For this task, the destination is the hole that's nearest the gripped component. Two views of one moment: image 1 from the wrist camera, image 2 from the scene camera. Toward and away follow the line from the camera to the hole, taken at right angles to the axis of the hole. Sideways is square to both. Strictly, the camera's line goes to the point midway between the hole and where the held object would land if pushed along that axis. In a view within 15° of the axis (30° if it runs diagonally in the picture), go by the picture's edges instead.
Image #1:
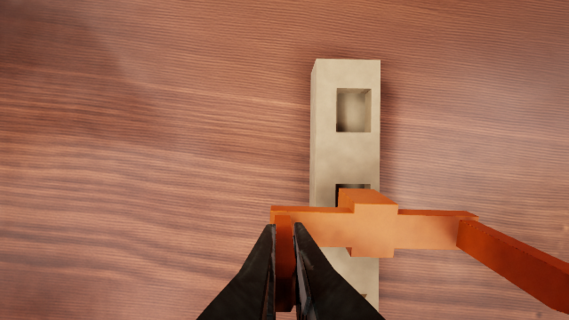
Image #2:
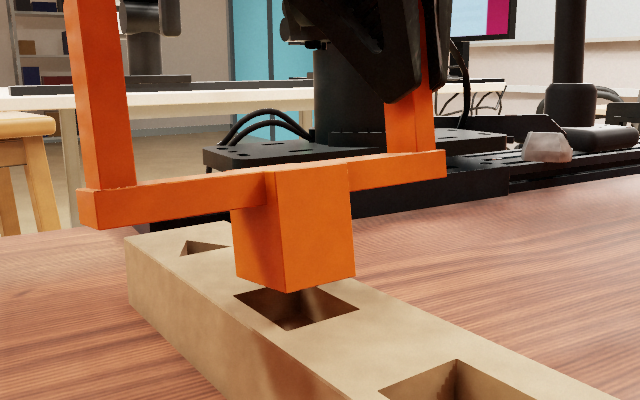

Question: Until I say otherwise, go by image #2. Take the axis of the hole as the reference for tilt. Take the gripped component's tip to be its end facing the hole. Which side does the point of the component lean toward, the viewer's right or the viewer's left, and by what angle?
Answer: The viewer's right, 4°
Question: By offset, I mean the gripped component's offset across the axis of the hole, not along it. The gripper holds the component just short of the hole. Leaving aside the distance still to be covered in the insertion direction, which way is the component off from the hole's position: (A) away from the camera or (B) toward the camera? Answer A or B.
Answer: A
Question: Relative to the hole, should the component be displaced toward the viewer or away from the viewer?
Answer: Toward the viewer
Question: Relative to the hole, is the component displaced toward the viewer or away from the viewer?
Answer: Away from the viewer
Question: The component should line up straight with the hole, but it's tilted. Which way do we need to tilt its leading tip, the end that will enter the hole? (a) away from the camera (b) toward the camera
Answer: a
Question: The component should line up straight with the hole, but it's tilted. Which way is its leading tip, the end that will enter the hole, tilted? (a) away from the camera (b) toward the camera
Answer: b
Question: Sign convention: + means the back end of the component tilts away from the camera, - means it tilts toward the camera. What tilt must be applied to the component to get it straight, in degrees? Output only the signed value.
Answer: -7
